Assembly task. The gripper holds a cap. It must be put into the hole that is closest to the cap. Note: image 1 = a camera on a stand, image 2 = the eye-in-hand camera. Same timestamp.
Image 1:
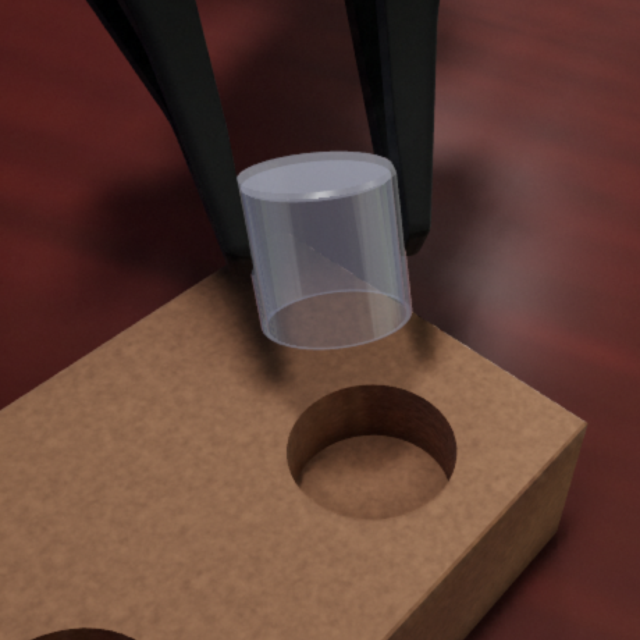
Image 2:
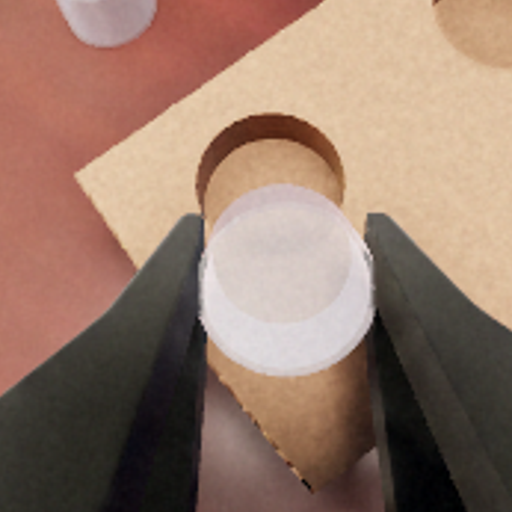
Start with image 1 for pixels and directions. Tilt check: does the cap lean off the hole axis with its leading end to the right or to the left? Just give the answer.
Right

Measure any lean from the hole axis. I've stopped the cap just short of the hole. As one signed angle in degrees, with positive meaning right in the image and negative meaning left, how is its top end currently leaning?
-6°

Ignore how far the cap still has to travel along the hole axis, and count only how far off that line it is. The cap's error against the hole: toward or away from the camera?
Away

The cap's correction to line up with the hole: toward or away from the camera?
Toward

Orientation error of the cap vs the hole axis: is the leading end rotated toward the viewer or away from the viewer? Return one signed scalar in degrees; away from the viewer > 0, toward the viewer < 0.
-22

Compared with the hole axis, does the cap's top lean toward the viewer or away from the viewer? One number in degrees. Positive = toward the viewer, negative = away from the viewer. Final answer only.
-22

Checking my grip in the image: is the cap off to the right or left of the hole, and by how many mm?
Left, 5.4 mm

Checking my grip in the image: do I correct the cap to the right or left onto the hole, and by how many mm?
Right, 5.4 mm

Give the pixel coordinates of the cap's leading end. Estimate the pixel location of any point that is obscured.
(337,317)

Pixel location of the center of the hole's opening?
(373,448)

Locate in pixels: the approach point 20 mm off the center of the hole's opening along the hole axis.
(373,370)

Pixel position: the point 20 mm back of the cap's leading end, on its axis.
(320,201)

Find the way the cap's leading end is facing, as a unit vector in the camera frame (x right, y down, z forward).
[0.03, 0.86, 0.50]

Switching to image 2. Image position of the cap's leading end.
(282,258)

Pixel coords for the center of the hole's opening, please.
(270,182)

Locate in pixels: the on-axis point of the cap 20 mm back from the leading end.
(286,285)

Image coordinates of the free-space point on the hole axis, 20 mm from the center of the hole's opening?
(265,146)

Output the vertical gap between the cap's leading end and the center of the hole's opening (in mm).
14.1 mm

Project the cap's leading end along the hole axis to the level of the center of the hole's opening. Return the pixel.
(284,273)

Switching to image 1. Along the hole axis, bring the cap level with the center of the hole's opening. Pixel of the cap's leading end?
(339,372)

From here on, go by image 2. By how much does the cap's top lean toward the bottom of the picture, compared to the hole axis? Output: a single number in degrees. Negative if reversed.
23

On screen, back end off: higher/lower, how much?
Lower, 23°
